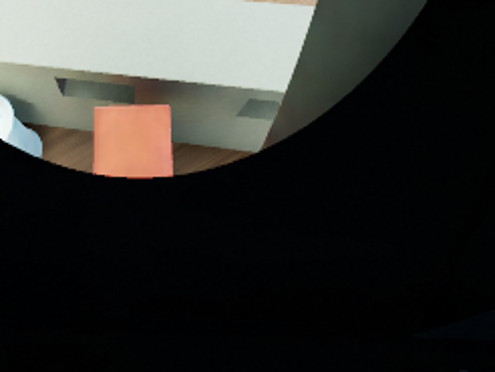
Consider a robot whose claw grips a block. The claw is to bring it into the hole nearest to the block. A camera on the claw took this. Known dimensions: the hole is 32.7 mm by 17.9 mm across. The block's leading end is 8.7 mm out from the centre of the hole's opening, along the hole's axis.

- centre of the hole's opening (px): (95,91)
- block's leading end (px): (131,109)
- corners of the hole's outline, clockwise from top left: (54,77), (134,85), (134,104), (62,95)
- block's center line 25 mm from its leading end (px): (132,174)
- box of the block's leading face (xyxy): [93, 104, 169, 112]
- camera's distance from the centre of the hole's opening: 14.1 cm
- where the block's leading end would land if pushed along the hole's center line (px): (134,89)
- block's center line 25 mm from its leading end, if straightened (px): (122,171)
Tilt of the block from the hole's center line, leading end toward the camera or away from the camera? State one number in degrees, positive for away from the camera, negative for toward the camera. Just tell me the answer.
-10
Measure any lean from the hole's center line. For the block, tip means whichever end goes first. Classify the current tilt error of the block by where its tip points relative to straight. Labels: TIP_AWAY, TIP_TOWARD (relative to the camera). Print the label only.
TIP_TOWARD
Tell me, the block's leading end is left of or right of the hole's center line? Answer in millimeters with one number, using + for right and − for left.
15.4
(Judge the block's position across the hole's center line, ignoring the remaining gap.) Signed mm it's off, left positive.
-15.4 mm
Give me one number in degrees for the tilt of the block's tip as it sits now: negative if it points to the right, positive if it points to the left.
+10°
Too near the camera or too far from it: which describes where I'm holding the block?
Too near the camera.
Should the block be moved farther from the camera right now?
Yes
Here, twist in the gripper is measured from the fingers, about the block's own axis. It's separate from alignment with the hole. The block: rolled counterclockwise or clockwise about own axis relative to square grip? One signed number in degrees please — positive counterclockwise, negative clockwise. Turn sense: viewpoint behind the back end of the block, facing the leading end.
-2
